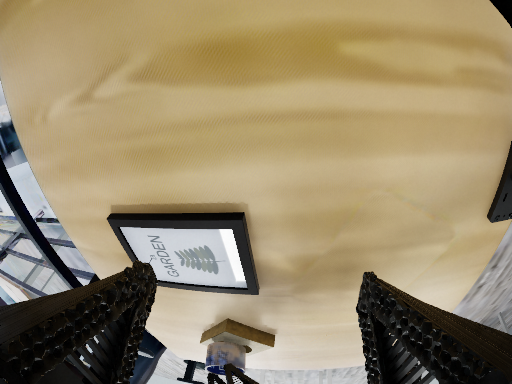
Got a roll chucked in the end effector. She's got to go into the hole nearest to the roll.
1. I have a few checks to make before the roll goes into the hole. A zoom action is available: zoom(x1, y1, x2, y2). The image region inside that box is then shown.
zoom(180, 284, 280, 384)
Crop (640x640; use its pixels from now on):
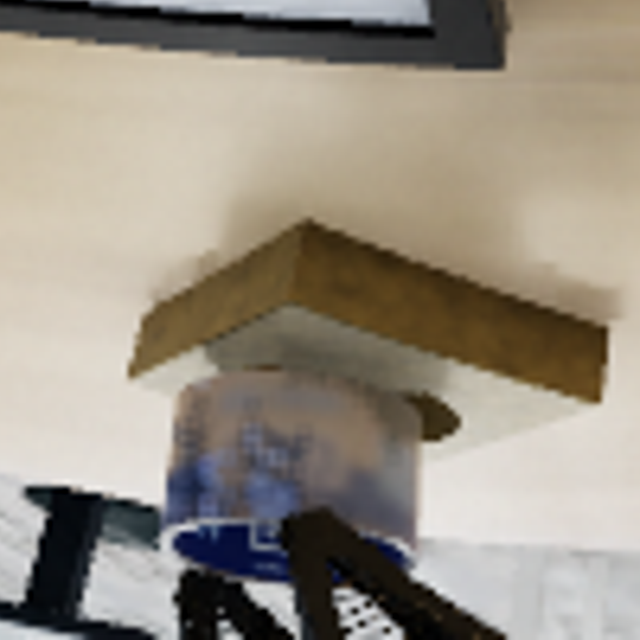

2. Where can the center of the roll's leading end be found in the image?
[297, 417]

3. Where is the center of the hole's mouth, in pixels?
[343, 408]

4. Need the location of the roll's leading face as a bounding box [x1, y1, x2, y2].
[175, 369, 420, 458]

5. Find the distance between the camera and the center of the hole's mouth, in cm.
57.7 cm

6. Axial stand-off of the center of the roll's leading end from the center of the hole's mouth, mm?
Unclear at this size: about 0 to 47 mm. A closer look would settle it.

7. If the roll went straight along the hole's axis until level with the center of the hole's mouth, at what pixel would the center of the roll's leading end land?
[304, 381]

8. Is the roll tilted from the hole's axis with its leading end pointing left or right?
Left

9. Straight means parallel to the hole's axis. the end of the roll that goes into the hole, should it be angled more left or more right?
right

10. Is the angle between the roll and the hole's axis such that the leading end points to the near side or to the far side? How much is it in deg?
5 degrees to the far side

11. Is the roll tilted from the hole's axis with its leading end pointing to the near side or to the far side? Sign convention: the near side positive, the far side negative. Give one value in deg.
-5
